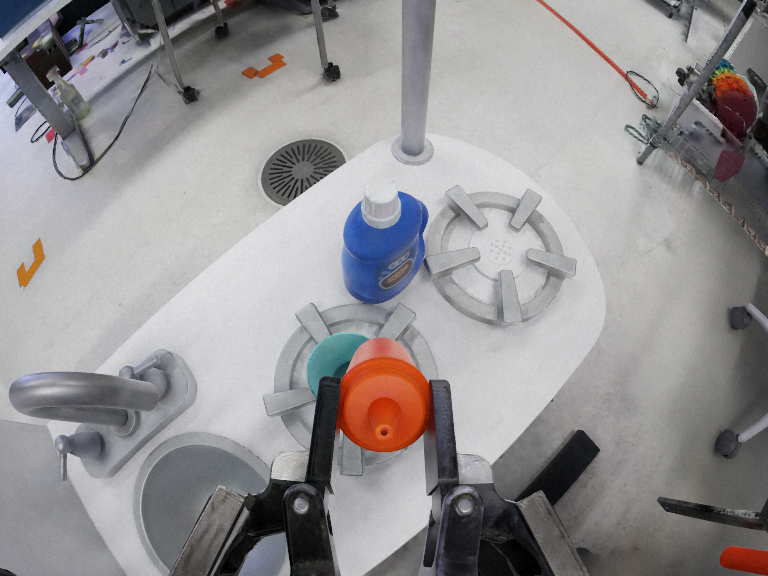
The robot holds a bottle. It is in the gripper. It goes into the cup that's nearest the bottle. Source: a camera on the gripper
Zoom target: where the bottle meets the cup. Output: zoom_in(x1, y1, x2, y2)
zoom_in(230, 210, 520, 500)
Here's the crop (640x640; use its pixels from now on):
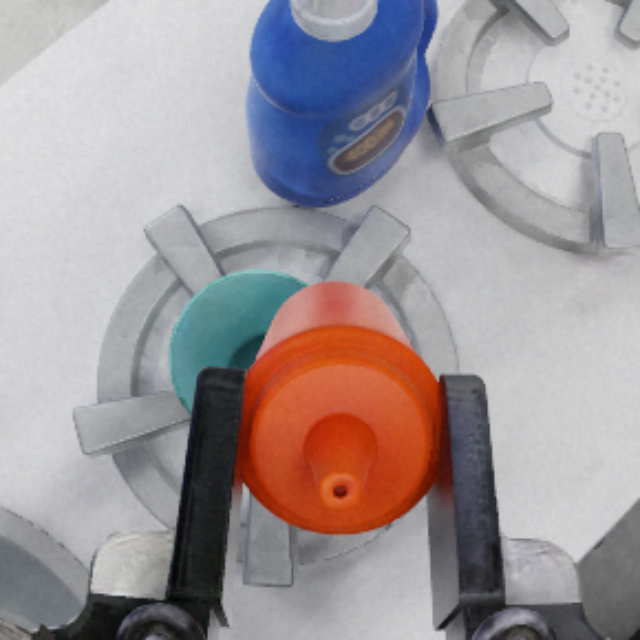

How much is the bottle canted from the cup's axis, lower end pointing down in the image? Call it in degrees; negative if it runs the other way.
-18

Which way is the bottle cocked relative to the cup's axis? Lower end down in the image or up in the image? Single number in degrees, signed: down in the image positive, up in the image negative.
-18

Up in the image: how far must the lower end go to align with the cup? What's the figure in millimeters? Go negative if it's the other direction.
-1.3

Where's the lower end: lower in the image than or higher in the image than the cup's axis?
higher

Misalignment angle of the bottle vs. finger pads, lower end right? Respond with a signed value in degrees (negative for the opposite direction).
2

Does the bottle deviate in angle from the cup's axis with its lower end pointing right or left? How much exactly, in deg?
left, 2 deg

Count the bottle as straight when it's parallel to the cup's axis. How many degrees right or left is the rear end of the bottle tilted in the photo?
2° right.

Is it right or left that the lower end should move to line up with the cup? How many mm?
left, 21.1 mm

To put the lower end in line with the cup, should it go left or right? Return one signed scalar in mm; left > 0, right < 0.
21.1
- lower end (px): (334, 347)
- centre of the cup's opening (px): (256, 355)
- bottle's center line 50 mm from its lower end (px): (336, 387)
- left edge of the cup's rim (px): (172, 353)
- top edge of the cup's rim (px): (258, 272)
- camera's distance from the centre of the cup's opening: 22.3 cm
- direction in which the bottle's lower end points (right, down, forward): [-0.02, 0.05, 1.00]
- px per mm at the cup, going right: 3.7

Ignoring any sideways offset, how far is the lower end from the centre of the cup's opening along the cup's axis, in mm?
Unclear when looking along the axis: roughly 0 to 22 mm. A side view would settle it.
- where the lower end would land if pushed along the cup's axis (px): (334, 351)
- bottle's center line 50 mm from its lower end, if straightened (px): (329, 310)
